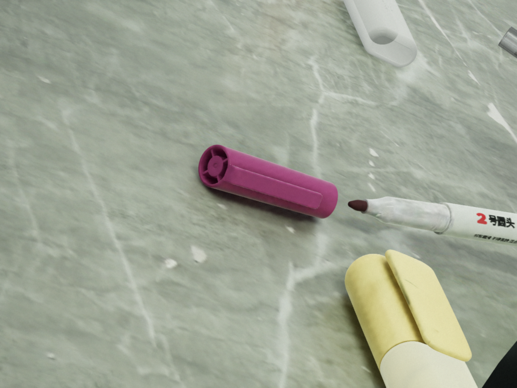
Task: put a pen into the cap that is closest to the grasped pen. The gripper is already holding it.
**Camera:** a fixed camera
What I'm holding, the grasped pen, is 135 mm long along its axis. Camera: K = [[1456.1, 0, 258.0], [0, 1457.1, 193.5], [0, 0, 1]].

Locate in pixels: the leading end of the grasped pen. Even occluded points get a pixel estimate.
(348, 203)
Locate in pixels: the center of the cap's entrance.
(325, 200)
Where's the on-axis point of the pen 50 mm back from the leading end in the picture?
(477, 224)
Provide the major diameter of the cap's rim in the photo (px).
32 px
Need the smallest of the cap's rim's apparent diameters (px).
20 px
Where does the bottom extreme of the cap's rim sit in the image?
(320, 216)
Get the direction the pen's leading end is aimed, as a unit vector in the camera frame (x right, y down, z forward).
[-0.83, -0.13, -0.55]
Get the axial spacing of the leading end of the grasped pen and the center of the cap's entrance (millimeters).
6.3 mm
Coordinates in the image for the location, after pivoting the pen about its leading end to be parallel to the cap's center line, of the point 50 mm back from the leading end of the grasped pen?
(468, 241)
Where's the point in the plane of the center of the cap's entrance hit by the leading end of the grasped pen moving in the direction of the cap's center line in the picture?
(332, 198)
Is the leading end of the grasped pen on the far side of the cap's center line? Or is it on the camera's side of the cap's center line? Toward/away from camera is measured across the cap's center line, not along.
Camera's side
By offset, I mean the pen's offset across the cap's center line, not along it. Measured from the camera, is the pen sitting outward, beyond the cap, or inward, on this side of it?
Inward
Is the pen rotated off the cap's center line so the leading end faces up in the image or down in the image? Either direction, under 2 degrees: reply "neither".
Down
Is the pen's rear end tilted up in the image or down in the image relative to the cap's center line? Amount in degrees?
Up, 6.7 degrees
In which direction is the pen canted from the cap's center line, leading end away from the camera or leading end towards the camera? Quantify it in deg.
Away, 2.0 degrees
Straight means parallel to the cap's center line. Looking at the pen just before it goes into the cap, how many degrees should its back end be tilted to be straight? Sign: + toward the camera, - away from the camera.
-2.0°
